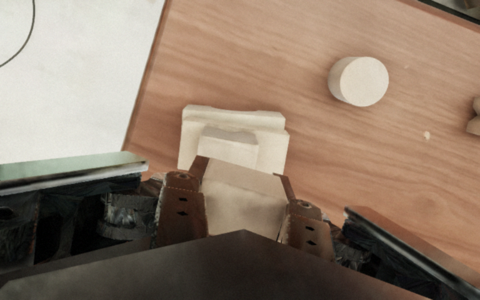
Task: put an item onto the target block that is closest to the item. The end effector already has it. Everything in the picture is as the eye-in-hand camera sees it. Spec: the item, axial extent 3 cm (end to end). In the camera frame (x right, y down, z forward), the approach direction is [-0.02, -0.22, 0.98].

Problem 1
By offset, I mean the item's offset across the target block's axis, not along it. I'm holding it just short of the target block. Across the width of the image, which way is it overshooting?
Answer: To the right.
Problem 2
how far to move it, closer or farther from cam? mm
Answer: closer, 3.1 mm
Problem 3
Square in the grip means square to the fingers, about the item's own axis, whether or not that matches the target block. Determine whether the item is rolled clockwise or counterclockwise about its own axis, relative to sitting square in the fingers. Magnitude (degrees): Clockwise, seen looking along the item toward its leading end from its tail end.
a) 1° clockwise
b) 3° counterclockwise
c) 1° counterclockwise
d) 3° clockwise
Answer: d
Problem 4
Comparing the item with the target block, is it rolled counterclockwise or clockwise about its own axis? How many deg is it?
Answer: 6° clockwise
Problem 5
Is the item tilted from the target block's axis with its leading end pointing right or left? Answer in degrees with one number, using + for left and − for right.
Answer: -1
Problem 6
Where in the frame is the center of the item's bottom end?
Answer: (235, 199)
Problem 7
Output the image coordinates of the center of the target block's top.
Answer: (224, 169)
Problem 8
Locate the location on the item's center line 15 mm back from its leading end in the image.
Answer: (235, 212)
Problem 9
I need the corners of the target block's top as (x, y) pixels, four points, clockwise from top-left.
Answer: (199, 134), (260, 144), (249, 201), (190, 192)
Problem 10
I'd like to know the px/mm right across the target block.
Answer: 2.0
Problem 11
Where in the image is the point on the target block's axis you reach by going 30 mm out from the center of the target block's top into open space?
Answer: (223, 188)
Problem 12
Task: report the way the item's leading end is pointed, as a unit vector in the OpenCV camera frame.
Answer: [0.00, -0.20, 0.98]
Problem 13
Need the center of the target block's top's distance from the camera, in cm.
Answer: 19.2 cm
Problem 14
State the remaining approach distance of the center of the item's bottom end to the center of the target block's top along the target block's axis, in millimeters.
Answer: 34.9 mm
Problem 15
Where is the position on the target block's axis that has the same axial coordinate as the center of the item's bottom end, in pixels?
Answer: (223, 192)
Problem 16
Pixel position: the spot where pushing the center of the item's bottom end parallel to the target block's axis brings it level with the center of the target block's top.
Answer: (235, 175)
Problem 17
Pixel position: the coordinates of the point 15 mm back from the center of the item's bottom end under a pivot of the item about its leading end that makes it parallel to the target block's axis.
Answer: (236, 213)
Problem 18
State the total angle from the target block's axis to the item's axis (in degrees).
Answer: 2
